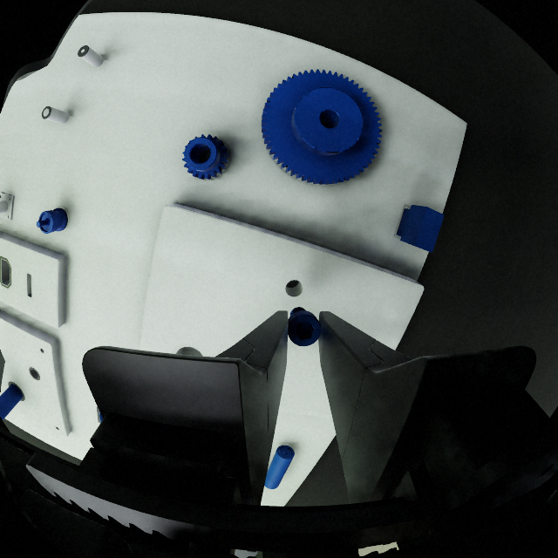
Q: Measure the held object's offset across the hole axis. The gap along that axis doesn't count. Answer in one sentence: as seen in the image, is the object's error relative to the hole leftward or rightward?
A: Its error is leftward.

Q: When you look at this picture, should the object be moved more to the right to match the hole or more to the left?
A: right

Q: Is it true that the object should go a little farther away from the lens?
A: No

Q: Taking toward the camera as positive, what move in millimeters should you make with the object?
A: 7.3 mm

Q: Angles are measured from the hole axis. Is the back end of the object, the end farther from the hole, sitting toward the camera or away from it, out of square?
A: Toward the camera

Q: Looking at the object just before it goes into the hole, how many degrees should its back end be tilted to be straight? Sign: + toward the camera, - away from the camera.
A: -13°
